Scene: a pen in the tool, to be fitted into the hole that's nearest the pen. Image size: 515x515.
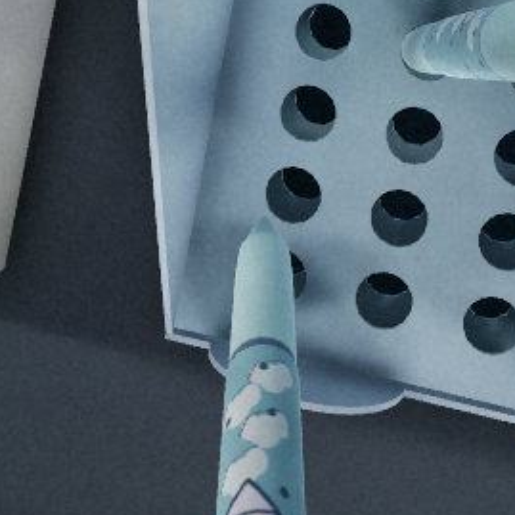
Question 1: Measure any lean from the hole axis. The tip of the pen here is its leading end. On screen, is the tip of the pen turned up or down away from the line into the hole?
up

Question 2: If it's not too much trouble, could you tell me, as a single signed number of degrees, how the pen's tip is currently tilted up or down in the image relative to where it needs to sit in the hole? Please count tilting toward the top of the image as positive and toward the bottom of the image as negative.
+12°

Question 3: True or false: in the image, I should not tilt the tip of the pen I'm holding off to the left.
True

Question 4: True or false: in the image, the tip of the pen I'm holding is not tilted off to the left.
False

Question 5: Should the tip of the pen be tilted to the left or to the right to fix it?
The tip should be tilted to the right.

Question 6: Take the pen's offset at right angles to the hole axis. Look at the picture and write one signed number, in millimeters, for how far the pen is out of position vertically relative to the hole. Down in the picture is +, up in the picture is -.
+3 mm

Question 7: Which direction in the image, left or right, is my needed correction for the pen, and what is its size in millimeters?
Right, 4 mm
